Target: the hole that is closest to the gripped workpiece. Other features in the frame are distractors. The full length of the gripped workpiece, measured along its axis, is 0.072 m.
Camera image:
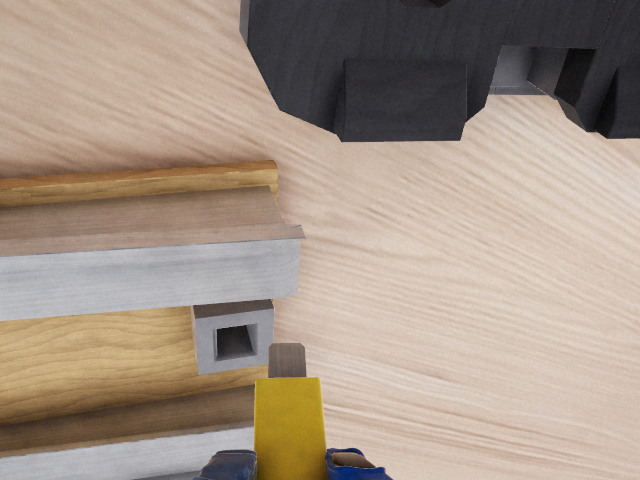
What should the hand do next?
Tilt the gripped workpiece's rear end 12° right, pivoting on its leading end. Shift the gripped workpiece 15.7 mm left and 6.4 mm away from the camera. Then slide it straight in.
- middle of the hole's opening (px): [235, 342]
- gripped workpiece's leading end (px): [286, 352]
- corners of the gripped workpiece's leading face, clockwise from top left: [269, 341], [302, 341], [301, 363], [269, 364]
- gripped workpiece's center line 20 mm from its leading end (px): [287, 400]
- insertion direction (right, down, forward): [-0.27, -0.57, 0.78]
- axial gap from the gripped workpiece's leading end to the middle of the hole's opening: 17.9 mm
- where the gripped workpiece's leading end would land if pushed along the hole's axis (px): [274, 317]
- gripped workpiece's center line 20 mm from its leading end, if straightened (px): [300, 398]
